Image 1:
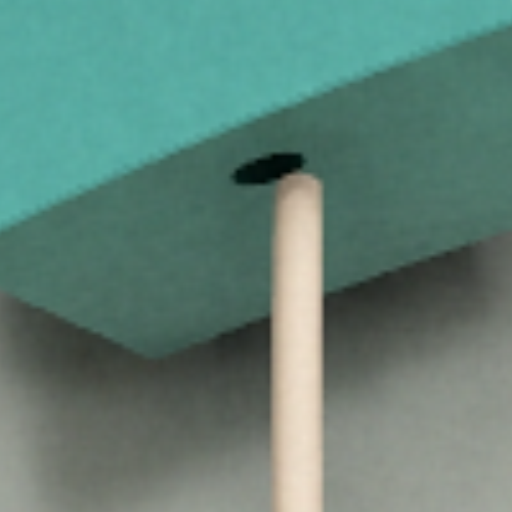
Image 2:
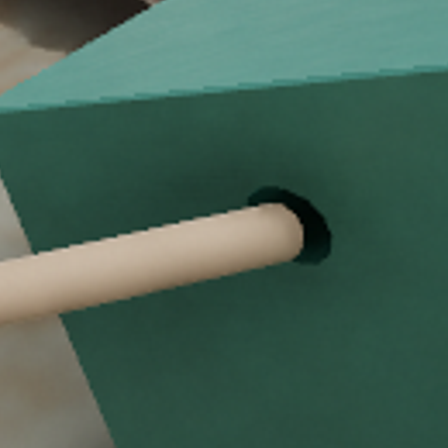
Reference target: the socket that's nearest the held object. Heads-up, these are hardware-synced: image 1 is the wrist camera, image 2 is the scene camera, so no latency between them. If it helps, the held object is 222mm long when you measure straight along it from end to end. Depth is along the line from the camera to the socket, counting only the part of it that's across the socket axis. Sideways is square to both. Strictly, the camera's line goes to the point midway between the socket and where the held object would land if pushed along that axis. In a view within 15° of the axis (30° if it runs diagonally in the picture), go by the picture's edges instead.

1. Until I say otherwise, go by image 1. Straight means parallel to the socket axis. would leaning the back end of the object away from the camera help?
yes

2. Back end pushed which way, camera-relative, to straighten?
Away from the camera.

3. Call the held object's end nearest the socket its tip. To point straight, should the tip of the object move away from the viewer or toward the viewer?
toward

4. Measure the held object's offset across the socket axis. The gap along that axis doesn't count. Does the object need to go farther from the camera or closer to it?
Farther from the camera, by 1.7 mm.

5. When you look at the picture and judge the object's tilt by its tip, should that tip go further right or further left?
The tip should go further left.

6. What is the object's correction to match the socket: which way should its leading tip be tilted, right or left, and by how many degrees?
Left, 11.6 degrees

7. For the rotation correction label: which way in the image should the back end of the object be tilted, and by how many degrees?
Right, 11.6°

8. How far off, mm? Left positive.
-2.2 mm
